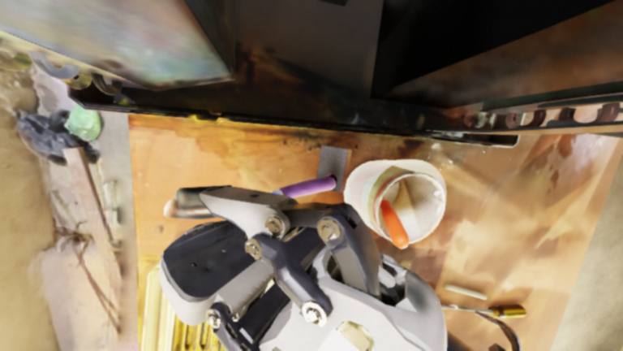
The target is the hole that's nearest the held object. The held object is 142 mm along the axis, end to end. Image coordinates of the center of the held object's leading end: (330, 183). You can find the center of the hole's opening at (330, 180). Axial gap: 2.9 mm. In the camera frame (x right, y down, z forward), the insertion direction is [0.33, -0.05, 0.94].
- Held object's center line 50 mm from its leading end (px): (294, 189)
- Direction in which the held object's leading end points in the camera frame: [0.67, -0.08, 0.73]
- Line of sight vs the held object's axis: 37.9°
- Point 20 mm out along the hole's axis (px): (325, 181)
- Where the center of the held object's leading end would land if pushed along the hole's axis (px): (331, 183)
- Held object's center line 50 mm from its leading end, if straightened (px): (315, 188)
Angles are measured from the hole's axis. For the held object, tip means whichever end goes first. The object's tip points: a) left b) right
b
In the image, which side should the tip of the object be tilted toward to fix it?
Left
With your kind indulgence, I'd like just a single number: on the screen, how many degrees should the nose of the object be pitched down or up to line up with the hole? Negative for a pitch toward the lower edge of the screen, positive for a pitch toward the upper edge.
-2.7°
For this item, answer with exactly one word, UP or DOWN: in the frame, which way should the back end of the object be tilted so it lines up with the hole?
UP
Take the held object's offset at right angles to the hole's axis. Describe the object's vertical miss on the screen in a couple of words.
Too far down
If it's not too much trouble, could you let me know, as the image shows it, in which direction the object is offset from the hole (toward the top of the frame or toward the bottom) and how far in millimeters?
Toward the bottom of the frame, 2.7 mm
